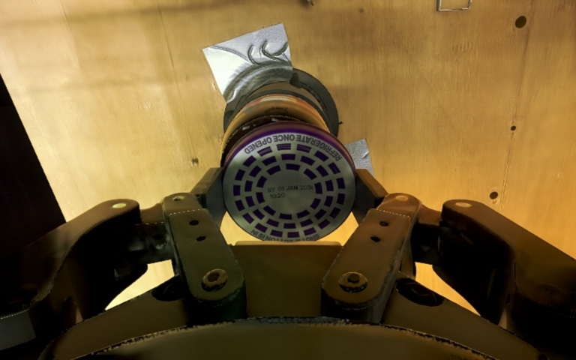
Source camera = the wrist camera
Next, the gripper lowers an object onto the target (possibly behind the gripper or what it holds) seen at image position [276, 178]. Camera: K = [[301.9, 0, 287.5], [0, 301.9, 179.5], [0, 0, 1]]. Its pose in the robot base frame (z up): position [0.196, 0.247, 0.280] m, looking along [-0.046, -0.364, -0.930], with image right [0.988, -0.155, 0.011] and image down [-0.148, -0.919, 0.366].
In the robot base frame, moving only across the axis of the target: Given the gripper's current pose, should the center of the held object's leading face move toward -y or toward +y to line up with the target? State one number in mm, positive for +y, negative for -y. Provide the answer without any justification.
1.7
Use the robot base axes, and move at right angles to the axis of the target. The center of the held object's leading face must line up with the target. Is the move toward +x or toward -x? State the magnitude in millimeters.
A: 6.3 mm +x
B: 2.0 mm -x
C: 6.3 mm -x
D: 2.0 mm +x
C
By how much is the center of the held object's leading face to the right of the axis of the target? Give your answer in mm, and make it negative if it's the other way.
6.5
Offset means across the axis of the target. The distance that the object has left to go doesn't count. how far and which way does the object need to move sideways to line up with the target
6.5 mm left
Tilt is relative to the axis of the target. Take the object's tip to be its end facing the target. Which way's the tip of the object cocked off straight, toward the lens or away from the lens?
Toward
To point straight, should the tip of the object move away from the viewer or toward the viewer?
away
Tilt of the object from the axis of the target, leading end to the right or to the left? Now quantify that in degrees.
1 degree right
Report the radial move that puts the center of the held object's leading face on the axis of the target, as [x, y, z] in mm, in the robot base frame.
[-6.3, 1.7, 0.0]
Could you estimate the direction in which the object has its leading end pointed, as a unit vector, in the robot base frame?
[0.04, 0.16, -0.99]
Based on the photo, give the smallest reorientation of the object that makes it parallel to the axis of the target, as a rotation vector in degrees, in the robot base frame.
[-9, 3, 0]
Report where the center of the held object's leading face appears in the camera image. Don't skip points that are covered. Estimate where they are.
(289, 184)
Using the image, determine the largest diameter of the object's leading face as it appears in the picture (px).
134
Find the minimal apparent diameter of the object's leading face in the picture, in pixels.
114
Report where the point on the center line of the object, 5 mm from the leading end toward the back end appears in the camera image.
(289, 189)
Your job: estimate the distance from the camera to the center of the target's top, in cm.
15.6 cm
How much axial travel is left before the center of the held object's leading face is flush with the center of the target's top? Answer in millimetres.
7.0 mm
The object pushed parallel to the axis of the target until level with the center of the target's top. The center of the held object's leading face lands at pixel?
(289, 179)
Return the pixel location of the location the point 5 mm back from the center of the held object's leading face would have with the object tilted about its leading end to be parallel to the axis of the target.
(289, 188)
